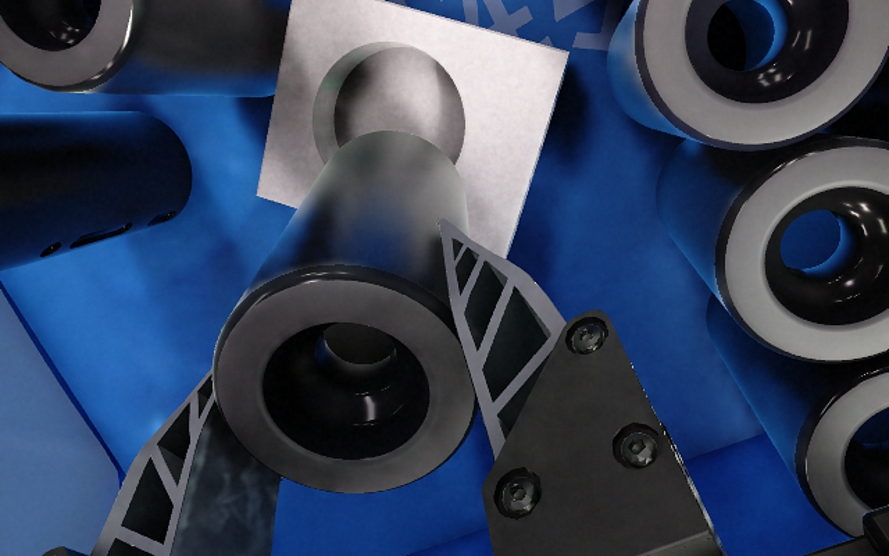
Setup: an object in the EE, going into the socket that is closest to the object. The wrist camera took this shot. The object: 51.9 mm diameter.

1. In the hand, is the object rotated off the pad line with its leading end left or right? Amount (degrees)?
left, 1°
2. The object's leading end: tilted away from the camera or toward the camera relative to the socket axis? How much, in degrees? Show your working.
Leading end at (391, 204)
50 mm back along its center line: (377, 263)
If it were straight, that would be at (343, 231)
The difference has a component of 19.8 px toward the camera
At about 3.41 px/mm, that's 19.8 / 3.41 = 5.8 mm
Its rear end leans asin(5.8 / 50) = 7° that way, so its leading end points away from the camera
=> away, 7°
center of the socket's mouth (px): (387, 125)
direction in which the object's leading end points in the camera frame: [0.00, -0.43, 0.90]
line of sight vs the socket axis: 16°
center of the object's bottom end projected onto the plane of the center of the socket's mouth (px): (397, 201)
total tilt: 15°
